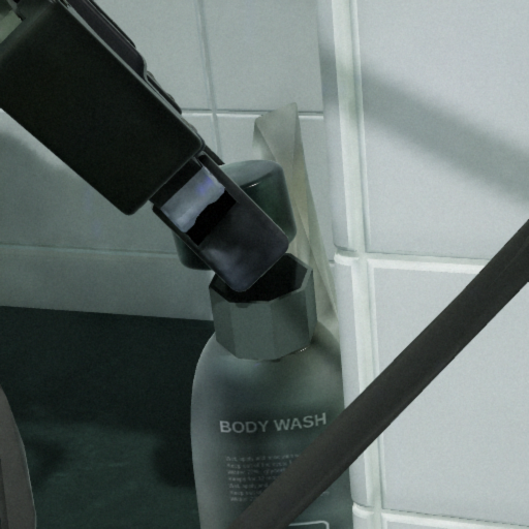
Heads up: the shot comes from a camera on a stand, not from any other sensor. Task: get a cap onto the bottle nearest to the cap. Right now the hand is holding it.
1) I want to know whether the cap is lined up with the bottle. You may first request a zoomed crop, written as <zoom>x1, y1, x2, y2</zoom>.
<zoom>170, 140, 400, 370</zoom>
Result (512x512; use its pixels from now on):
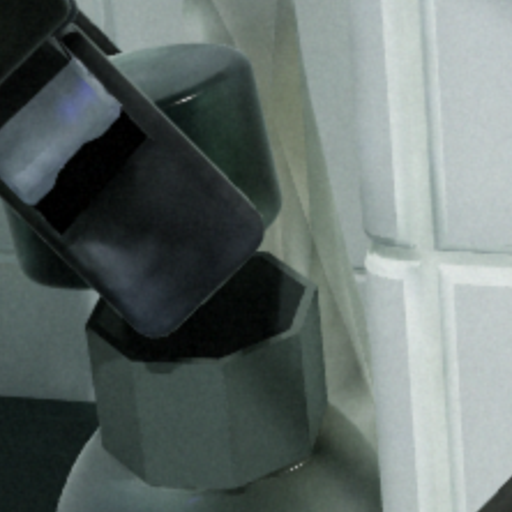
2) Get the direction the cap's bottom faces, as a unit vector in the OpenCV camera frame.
[0.22, 0.92, 0.31]
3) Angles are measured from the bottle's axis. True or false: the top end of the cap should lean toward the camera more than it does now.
True
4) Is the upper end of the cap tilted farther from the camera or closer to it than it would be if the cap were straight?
farther
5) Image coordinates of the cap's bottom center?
[152, 245]
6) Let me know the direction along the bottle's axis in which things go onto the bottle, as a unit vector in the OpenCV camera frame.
[0.09, 0.86, 0.49]
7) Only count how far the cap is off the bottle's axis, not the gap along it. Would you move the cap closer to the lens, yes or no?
Yes
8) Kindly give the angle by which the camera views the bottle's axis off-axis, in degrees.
60
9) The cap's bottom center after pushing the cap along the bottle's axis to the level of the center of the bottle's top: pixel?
[156, 280]
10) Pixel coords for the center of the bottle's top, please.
[201, 303]
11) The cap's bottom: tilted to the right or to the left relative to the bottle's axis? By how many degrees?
7 degrees right
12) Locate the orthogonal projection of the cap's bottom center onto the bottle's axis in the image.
[197, 268]
